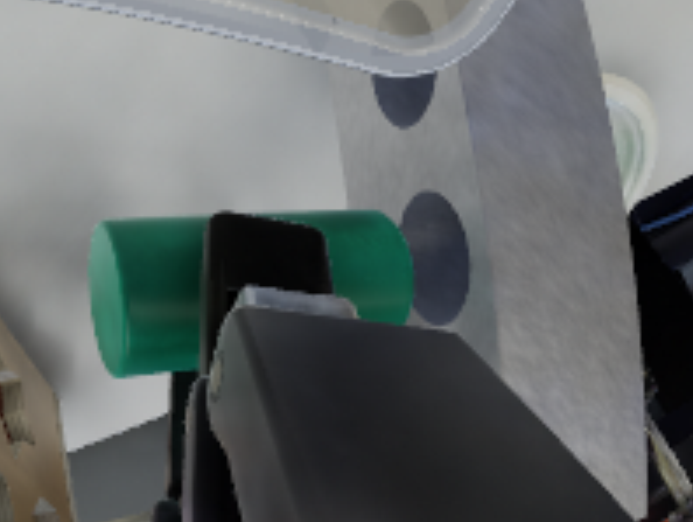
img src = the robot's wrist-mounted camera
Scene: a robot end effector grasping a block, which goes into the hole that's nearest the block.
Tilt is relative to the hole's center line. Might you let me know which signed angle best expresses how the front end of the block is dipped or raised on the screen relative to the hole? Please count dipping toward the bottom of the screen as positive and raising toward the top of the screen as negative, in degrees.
+2°
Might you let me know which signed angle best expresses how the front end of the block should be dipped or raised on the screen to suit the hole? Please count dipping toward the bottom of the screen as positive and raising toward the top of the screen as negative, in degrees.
-2°
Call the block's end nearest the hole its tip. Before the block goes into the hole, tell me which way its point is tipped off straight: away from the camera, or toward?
Away
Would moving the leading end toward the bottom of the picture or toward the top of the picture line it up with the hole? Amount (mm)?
up, 2 mm
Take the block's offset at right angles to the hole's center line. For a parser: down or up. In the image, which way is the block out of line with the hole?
down
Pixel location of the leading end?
(375, 276)
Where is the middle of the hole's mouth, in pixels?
(431, 258)
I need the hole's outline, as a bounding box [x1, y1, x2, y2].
[398, 191, 470, 326]
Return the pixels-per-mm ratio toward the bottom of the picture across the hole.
4.3
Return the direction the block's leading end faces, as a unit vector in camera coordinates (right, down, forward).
[0.90, -0.07, 0.43]
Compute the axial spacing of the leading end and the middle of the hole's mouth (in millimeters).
16 mm
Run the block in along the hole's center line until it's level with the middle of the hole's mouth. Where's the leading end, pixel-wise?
(436, 268)
